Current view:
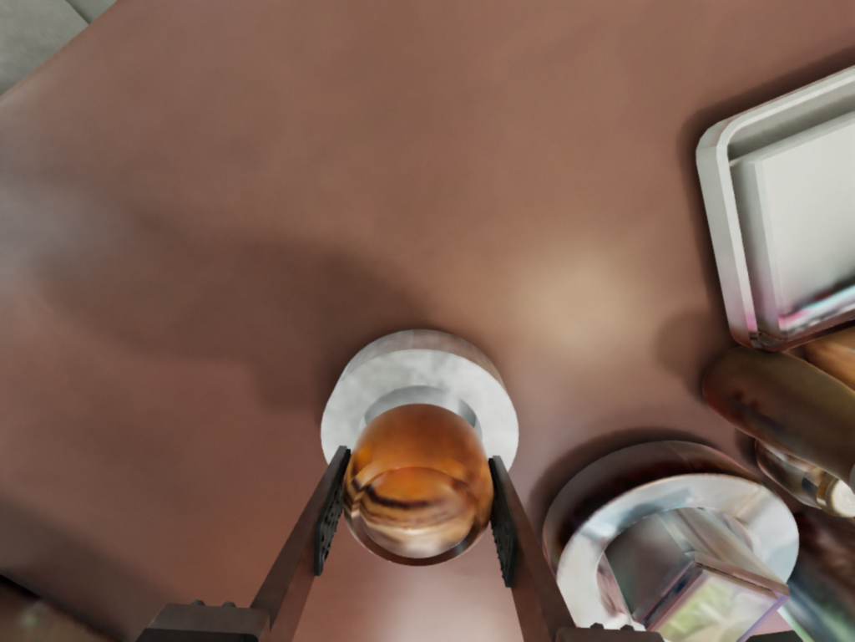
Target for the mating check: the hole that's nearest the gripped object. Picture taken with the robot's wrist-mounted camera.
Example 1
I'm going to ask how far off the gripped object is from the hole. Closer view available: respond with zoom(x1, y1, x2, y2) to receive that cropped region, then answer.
zoom(260, 260, 560, 560)
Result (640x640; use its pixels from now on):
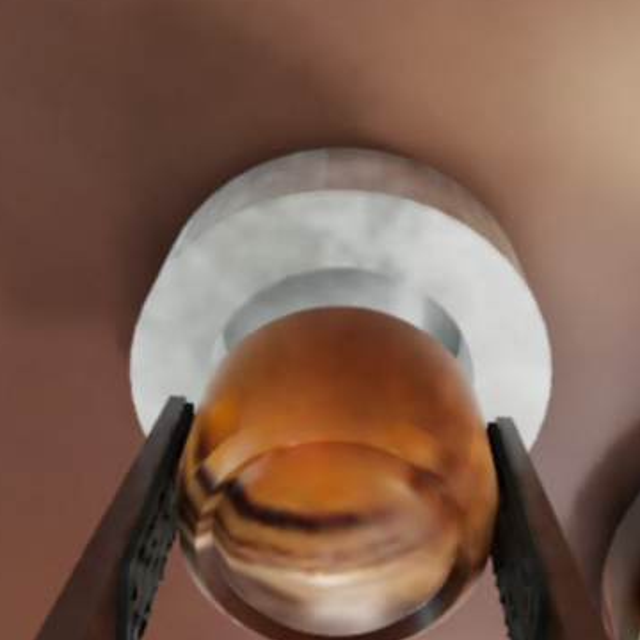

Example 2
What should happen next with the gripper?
Shift the gripped object 6.3 mm away from the viewer. Then push it straight in.
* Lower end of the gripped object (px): (340, 417)
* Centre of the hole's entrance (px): (341, 386)
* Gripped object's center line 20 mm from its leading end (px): (337, 479)
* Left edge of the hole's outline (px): (207, 383)
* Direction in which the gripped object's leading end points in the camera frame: [0.01, -0.32, 0.95]
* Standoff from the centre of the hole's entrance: 20.2 mm
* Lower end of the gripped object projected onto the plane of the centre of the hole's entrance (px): (342, 366)
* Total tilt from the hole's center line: 1°
